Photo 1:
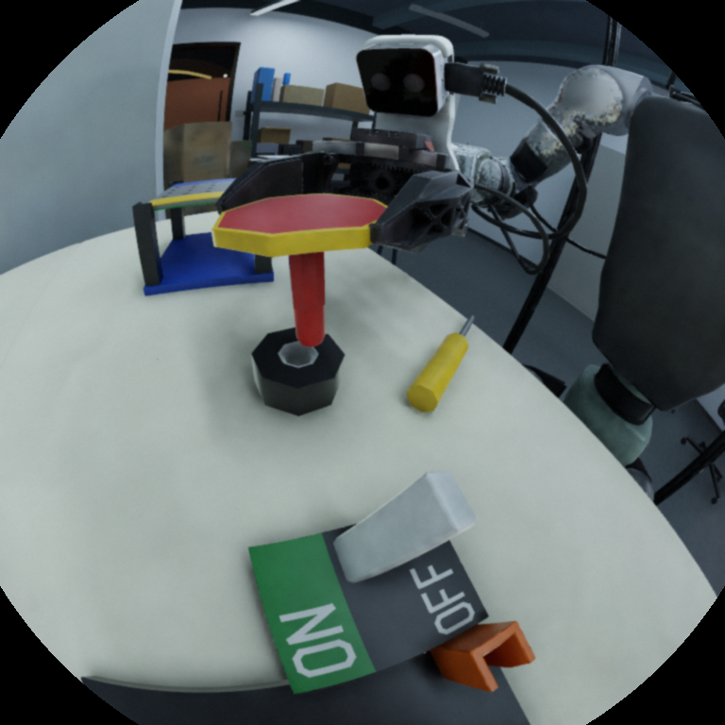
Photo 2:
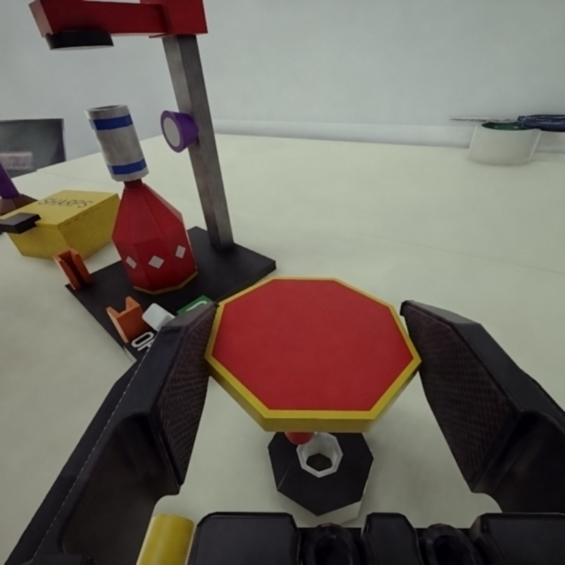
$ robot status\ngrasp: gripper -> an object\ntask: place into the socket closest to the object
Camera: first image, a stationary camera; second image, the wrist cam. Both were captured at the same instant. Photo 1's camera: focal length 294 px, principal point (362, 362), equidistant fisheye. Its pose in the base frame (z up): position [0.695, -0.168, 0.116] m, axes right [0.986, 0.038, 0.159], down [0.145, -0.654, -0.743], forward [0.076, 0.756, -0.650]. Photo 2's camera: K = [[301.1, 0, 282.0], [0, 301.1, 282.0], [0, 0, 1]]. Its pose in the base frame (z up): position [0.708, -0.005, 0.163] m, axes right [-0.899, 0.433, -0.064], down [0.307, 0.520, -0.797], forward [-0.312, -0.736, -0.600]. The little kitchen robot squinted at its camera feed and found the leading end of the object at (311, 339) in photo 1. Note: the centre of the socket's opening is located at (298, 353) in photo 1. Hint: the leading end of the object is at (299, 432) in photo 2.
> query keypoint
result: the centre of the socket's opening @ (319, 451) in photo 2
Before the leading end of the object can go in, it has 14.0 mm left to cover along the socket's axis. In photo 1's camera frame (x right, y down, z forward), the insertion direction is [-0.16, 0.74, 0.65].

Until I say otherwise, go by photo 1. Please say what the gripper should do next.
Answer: Tilt the object's rear end 6 degrees right, pivoting on its lower end. Move the object 5.9 mm left and 6.4 mm farther from the camera. Then slide it straight in.
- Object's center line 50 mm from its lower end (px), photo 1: (305, 231)
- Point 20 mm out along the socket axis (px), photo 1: (299, 320)
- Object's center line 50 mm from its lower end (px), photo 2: (307, 348)
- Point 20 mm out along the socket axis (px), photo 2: (319, 429)
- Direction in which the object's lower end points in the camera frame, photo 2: [-0.03, 0.84, 0.55]
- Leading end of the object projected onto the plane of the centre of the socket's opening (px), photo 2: (300, 448)
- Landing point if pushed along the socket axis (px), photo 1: (309, 362)
